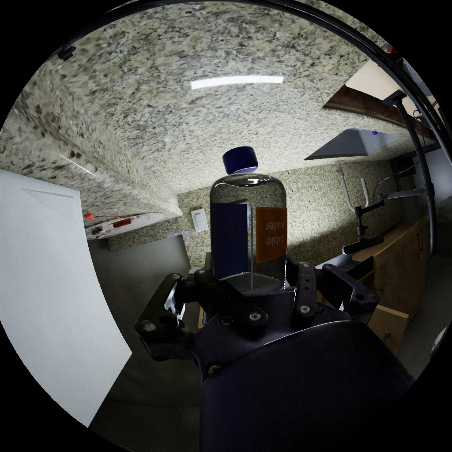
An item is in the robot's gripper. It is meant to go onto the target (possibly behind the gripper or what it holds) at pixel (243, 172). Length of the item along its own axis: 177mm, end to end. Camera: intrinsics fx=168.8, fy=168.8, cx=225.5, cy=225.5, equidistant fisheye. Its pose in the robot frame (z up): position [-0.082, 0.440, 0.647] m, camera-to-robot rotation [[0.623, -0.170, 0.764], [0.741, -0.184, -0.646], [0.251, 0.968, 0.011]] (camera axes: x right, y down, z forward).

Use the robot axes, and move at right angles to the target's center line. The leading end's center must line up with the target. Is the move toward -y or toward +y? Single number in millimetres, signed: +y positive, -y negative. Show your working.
Move to the right ≈ -1.7 mm, along [0.49, 0.87, 0.00]
Move further from the camera ≈ 0.0 mm, along [0.87, -0.49, 0.00]
y: -1.7 × 0.87 + 0.0 × -0.49 = -1.5 mm
Final answer: -1.5
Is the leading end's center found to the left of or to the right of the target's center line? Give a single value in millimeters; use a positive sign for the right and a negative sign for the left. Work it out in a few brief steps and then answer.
Leading end at [247, 179], target at [243, 172]
Gap along the axis ≈ 7.1 mm
Pushed straight on, it lands at [245, 172]
Its miss has a component of 1.8 px to the right
Scale that way ≈ 1.09 px/mm
Offset = 1.8 / 1.09 = 1.7 mm
Final answer: 1.7
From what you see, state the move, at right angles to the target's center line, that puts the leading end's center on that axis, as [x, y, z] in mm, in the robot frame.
[-0.8, -1.5, 0.0]
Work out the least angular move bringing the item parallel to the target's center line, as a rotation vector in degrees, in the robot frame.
[-12, 6, 0]
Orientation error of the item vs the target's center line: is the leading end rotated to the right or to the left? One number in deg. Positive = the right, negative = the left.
14
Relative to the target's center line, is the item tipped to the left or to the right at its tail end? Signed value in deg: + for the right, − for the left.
-14
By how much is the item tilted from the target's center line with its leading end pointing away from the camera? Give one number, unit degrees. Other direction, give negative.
0
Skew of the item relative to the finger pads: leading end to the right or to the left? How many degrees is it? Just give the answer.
0°
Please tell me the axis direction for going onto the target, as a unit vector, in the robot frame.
[0.00, 0.00, -1.00]
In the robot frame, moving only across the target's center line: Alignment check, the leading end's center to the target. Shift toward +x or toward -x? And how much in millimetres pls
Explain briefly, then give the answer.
Move to the right ≈ -1.7 mm, along [0.49, 0.87, 0.00]
Move further from the camera ≈ 0.0 mm, along [0.87, -0.49, 0.00]
x: -1.7 × 0.49 + 0.0 × 0.87 = -0.8 mm
Final answer: 0.8 mm -x
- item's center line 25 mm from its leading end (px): [248, 206]
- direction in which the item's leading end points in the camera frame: [-0.02, -1.00, -0.06]
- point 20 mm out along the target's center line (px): [249, 193]
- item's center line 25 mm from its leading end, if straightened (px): [254, 205]
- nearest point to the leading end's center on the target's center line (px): [245, 179]
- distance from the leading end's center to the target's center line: 1.7 mm
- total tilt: 14°
